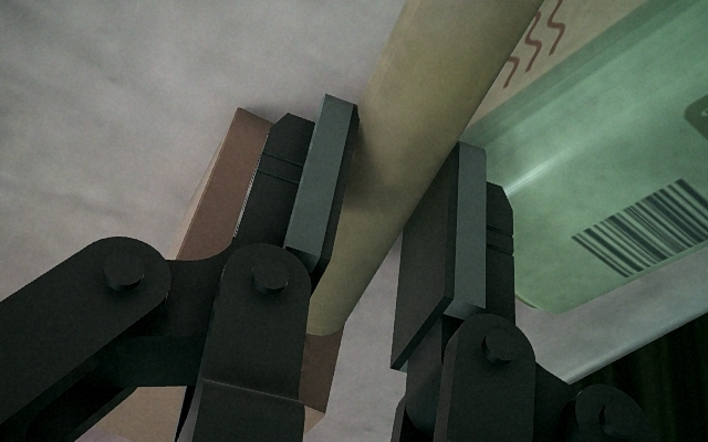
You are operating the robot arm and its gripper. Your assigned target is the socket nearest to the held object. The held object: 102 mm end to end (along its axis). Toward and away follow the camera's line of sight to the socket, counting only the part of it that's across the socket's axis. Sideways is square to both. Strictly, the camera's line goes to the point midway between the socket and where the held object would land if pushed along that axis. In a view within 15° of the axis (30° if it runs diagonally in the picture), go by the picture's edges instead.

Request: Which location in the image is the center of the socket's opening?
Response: (275, 343)
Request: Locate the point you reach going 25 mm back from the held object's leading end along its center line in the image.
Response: (341, 244)
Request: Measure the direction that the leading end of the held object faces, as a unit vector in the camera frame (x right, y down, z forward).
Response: [-0.32, 0.60, 0.73]
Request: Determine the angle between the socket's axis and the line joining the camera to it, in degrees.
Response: 35
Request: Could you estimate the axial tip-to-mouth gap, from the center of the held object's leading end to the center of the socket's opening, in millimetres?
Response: 18.4
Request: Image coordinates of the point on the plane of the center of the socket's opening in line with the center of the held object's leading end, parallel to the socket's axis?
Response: (276, 345)
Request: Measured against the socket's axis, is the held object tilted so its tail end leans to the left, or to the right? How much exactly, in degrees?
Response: 7° left
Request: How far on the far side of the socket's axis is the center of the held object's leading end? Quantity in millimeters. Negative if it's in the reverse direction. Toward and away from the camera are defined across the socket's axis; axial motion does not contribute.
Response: 0.0
